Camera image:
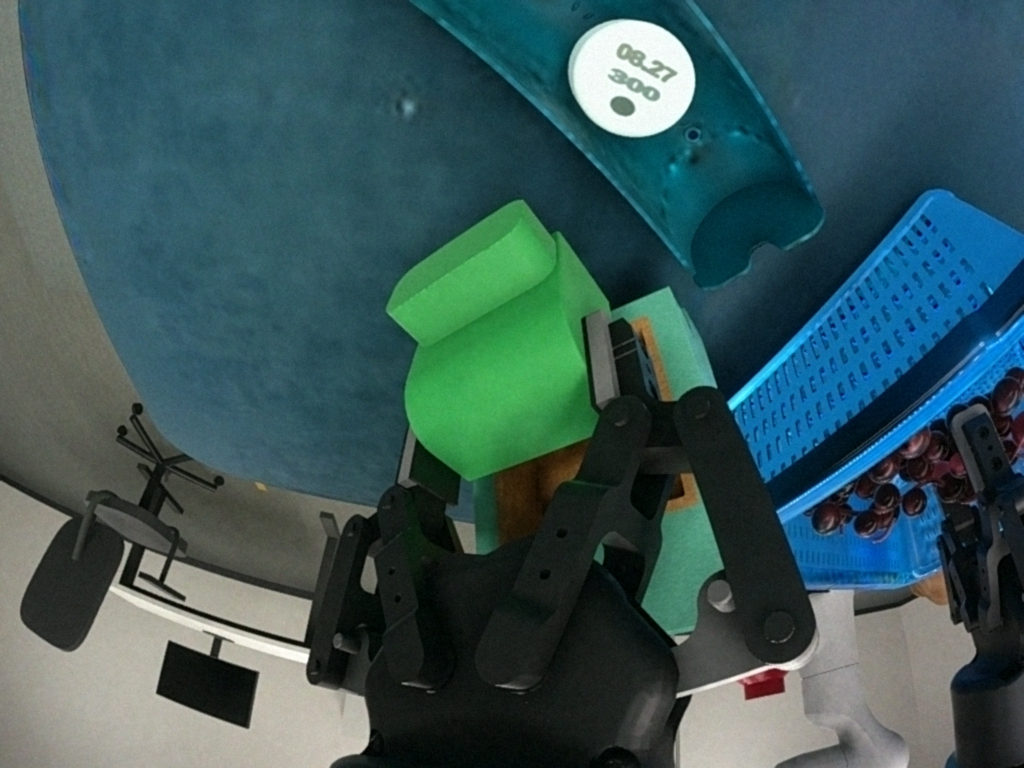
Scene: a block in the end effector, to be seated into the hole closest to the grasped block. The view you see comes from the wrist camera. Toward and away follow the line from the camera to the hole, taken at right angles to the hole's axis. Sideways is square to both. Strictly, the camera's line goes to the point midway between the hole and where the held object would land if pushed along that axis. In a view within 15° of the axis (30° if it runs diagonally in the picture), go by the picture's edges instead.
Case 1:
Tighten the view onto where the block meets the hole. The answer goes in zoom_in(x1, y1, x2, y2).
zoom_in(320, 200, 800, 680)
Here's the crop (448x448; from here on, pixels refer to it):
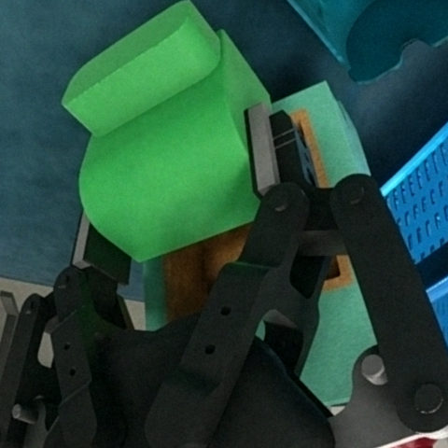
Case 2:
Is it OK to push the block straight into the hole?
Not yet. Tilt the block's back end 7.0° toward the bottom of the picture and 14.0° to the near side, pivoting on its leading end. Move the block 5.8 mm toward the bottom of the picture and 16.7 mm to the near side. Then slide it straight in.
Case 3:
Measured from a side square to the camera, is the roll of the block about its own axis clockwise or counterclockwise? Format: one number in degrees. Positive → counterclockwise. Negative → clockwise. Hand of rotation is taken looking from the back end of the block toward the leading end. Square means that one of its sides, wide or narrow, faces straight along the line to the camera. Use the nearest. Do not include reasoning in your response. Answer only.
-29.4
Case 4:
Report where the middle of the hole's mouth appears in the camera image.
[239, 217]
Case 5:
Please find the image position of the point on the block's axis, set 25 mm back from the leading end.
[170, 133]
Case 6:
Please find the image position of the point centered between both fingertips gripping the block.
[183, 164]
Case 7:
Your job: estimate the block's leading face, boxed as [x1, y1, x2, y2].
[137, 94, 287, 263]
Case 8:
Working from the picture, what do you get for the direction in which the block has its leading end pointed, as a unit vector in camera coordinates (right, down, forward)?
[0.58, 0.60, 0.55]
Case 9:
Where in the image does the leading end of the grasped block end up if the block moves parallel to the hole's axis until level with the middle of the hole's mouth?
[221, 186]
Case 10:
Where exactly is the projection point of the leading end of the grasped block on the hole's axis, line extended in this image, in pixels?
[225, 207]
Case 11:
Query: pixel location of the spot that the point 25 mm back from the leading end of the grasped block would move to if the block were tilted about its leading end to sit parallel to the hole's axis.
[172, 146]
